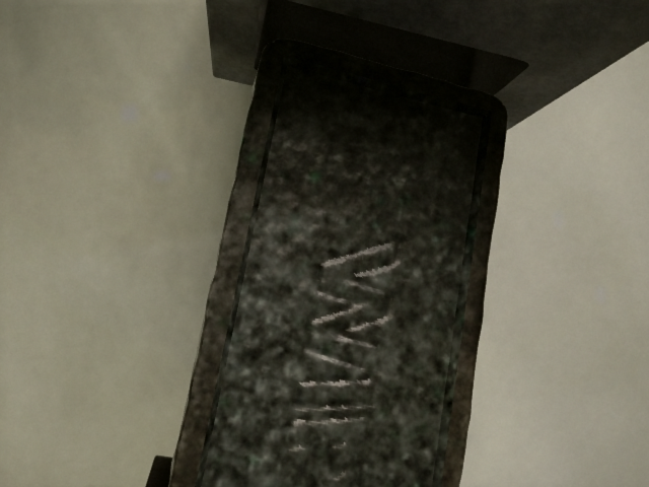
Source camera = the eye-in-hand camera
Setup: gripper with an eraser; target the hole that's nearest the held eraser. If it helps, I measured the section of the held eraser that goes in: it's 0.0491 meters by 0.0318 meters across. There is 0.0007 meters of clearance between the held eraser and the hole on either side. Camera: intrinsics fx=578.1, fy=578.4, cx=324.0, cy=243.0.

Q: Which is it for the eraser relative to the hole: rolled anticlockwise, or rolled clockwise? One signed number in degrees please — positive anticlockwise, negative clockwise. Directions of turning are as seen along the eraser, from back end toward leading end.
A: -3
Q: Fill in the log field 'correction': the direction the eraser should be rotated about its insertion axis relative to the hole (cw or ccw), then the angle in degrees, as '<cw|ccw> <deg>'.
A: ccw 3
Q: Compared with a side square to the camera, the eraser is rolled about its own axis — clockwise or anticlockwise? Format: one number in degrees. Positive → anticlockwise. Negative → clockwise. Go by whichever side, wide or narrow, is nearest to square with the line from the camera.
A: -12
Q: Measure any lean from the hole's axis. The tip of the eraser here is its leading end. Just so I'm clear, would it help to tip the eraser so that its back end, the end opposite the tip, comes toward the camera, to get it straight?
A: No
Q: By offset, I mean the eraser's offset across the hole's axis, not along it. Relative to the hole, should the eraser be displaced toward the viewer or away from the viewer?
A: Toward the viewer
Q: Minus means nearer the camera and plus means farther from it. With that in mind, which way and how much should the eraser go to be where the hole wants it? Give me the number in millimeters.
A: -5.0 mm
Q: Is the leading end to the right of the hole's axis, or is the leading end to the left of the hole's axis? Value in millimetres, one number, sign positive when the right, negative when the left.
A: -0.5
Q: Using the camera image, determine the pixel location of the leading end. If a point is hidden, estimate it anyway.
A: [370, 95]
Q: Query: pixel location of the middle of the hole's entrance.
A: [378, 67]
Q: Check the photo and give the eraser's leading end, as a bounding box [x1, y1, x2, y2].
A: [258, 29, 506, 143]
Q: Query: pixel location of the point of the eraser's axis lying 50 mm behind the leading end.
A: [330, 331]
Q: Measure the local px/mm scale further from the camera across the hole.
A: 2.2
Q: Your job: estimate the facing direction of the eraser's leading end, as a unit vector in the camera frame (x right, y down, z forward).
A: [0.17, -0.97, 0.17]
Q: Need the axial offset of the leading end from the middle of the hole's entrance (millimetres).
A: 4.2 mm
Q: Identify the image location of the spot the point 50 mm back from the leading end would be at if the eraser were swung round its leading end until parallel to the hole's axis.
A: [328, 330]
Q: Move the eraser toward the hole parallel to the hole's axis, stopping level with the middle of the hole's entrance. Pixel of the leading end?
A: [374, 76]
